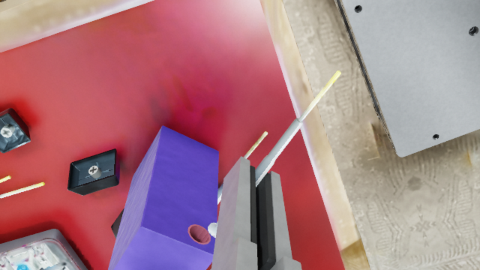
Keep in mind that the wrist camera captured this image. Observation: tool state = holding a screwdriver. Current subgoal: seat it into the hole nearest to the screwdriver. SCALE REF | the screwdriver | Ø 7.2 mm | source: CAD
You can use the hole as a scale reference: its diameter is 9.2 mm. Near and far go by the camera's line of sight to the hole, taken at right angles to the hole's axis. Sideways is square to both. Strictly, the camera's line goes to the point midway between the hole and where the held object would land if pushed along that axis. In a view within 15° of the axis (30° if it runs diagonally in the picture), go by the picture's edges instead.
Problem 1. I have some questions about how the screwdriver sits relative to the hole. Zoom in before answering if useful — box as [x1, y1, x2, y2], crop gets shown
[170, 170, 270, 270]
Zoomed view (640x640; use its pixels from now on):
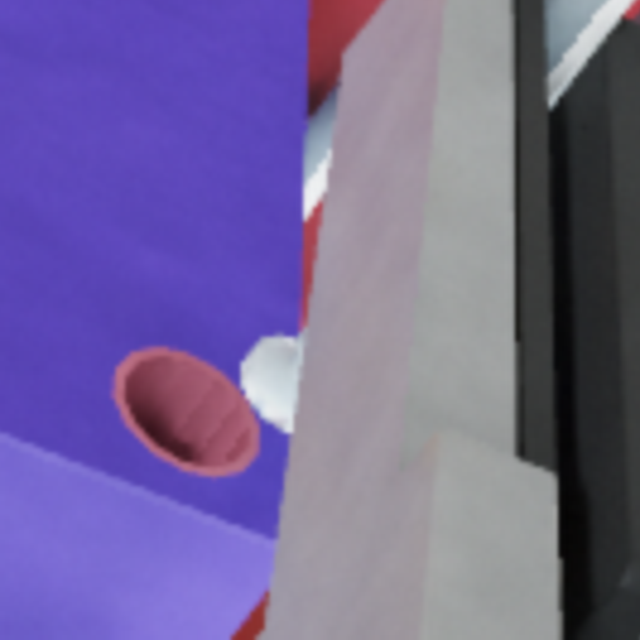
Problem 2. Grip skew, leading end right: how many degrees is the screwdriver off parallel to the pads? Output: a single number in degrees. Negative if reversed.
0
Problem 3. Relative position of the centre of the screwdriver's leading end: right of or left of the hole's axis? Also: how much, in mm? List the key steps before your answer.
Leading end at [284, 397], hole at [187, 411]
Gap along the axis ≈ 3.1 mm
Pushed straight in, it lands at [262, 428]
Its miss has a component of 70.9 px right
Scale that way ≈ 15.34 px/mm
Offset = 70.9 / 15.34 = 4.6 mm
Final answer: Right, 4.6 mm
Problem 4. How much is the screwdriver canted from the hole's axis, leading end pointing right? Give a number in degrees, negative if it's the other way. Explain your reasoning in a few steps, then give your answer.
Leading end at [284, 397]
30 mm back along its center line: [529, 80]
If it were straight, that would be at [520, 78]
The difference has a component of 8.5 px right
At about 16.41 px/mm, that's 8.5 / 16.41 = 0.5 mm
Its tail end leans asin(0.5 / 30) = 1° that way, so its leading end points left
Final answer: -1
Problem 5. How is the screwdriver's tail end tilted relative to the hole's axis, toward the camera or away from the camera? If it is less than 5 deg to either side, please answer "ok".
ok
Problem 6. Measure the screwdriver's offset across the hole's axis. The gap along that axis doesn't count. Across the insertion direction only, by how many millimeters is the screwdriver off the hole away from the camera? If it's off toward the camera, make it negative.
+3.2 mm
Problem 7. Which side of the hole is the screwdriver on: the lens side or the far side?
the far side
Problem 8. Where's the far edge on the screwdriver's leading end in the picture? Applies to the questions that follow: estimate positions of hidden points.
[303, 370]
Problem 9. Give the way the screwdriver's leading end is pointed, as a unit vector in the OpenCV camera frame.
[-0.52, 0.73, 0.44]
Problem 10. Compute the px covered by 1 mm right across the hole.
15.4
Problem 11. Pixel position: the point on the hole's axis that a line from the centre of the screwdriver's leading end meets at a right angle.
[209, 380]
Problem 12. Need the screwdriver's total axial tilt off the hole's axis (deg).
1 deg
